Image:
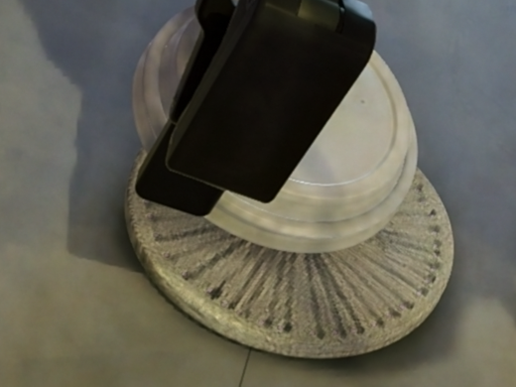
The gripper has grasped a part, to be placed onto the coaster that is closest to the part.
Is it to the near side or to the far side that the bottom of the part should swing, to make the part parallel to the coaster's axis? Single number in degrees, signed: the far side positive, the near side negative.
-5

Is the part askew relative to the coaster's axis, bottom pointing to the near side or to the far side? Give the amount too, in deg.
5° to the far side

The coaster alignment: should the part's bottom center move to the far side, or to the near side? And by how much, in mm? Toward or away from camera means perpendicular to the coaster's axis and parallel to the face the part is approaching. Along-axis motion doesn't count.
8 mm to the near side

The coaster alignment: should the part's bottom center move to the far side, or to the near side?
Near side

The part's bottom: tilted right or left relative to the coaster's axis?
Left
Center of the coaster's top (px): (294, 209)
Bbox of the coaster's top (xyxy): [127, 96, 455, 344]
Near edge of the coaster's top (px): (256, 333)
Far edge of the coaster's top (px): (325, 107)
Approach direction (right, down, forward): [-0.24, 0.73, 0.64]
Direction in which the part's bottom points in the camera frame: [-0.39, 0.60, 0.70]
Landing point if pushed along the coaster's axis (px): (258, 178)
